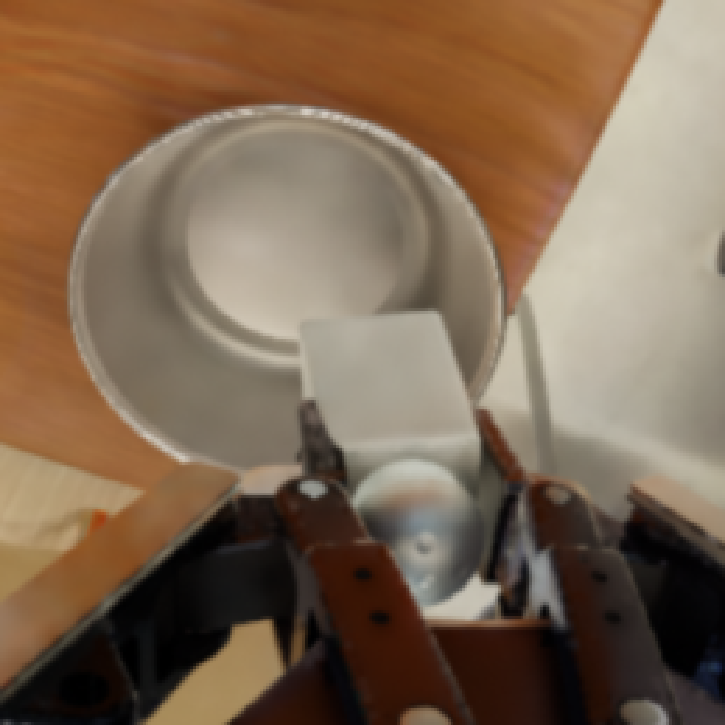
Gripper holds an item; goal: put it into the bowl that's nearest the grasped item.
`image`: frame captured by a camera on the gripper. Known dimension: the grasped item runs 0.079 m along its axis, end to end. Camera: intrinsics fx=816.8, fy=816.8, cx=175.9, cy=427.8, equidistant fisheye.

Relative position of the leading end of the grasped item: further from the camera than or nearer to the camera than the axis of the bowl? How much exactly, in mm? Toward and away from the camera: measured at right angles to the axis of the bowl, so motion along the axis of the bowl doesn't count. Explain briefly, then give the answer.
Leading end at (371, 378), bowl at (282, 324)
Gap along the axis ≈ 14.9 mm
Pushed straight in, it lands at (371, 347)
Its miss has a component of 17.0 px further from the camera
Scale that way ≈ 3.22 px/mm
Offset = 17.0 / 3.22 = 5.3 mm
So: 5.3 mm further
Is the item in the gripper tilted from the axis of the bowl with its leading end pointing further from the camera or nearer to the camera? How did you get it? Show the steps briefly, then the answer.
Leading end at (371, 378)
50 mm back along its center line: (401, 488)
If it were straight, that would be at (371, 516)
The difference has a component of 27.4 px nearer to the camera
At about 3.68 px/mm, that's 27.4 / 3.68 = 7.4 mm
Its rear end leans asin(7.4 / 50) = 9° that way, so its leading end points further from the camera
So: further
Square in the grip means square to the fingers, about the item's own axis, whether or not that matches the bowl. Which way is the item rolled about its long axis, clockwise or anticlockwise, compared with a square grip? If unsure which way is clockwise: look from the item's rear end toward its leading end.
anticlockwise
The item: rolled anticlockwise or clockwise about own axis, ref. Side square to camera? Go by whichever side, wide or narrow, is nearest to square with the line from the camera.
clockwise
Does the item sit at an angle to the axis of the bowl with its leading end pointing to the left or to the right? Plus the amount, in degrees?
6° left
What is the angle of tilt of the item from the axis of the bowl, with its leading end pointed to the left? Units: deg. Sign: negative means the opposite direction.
6
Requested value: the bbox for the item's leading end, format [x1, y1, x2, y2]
[296, 307, 440, 445]
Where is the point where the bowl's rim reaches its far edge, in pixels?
(277, 485)
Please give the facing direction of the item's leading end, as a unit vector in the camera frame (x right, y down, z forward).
[0.09, -0.49, 0.87]
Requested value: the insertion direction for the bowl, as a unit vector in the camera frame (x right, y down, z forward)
[0.19, -0.61, 0.77]
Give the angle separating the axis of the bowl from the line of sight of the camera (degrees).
31
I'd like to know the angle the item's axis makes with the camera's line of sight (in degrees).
27
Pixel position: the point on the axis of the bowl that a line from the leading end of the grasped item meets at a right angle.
(278, 354)
